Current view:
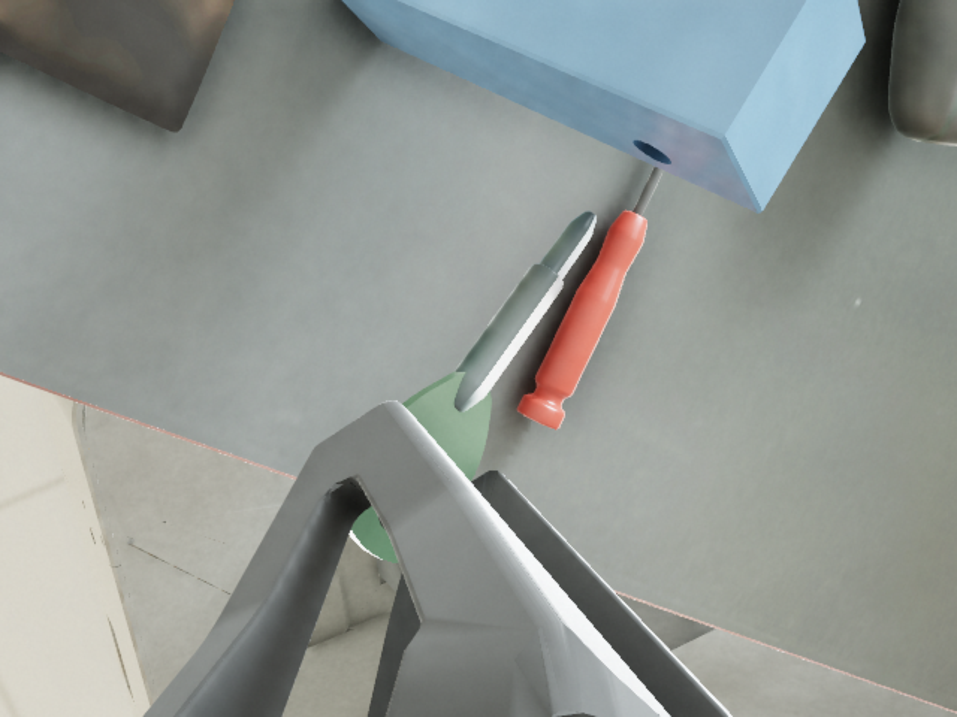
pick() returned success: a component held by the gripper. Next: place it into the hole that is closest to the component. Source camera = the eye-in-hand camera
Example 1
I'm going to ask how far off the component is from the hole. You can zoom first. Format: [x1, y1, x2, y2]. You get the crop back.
[430, 100, 720, 390]
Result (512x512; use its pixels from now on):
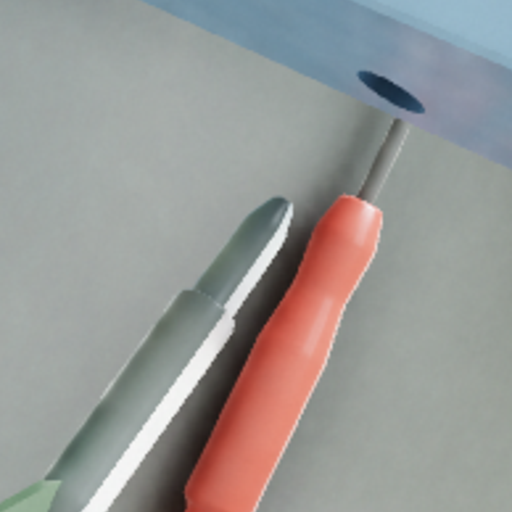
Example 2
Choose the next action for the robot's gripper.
Swing the component's rear end 4° to the right and 18° further from the camera, pivoting on its leading end. Shift the component 0.0029 m to the right and 0.0065 m nearer to the camera. Then push it straight in.
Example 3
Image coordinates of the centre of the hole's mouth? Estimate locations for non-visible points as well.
[390, 92]
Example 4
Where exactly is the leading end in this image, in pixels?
[284, 201]
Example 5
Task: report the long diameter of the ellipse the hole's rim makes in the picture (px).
78 px
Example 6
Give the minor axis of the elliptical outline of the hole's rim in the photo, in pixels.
18 px
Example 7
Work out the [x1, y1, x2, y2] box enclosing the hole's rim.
[357, 70, 425, 113]
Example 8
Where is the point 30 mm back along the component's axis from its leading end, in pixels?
[89, 468]
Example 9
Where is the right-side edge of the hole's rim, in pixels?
[424, 112]
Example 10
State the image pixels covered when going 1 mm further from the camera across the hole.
2.9
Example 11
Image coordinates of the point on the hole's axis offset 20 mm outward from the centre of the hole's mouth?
[266, 297]
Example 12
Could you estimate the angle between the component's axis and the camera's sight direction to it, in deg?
63°
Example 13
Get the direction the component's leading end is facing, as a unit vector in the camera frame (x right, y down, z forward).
[0.56, -0.77, 0.31]
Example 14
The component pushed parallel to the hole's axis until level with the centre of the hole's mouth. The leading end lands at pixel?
[352, 90]
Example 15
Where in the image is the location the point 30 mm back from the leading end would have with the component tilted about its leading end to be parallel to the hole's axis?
[104, 498]
